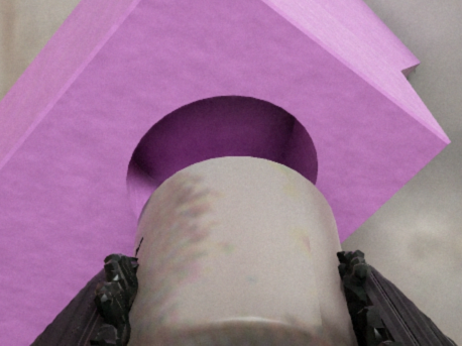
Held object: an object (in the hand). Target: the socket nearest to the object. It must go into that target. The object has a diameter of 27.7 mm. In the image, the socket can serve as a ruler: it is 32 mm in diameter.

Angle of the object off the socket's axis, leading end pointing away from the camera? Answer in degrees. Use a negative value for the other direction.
2.1
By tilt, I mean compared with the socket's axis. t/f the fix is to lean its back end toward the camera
false
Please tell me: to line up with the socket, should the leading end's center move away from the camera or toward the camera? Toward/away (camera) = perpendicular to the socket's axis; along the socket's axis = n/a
Away
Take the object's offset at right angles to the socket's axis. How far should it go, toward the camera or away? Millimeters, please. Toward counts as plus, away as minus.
-5.5 mm
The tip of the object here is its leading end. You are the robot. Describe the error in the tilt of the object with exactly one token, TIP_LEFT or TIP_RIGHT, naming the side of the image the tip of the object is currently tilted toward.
TIP_RIGHT
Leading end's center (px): (236, 236)
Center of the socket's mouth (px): (223, 179)
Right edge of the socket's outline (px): (317, 156)
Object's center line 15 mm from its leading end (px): (238, 315)
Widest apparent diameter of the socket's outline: 193 px
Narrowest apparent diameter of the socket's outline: 155 px
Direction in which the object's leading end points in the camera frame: [-0.01, -0.50, 0.87]
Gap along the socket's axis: 20.7 mm
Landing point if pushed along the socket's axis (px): (216, 152)
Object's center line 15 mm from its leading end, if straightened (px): (254, 315)
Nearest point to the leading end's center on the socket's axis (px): (243, 264)
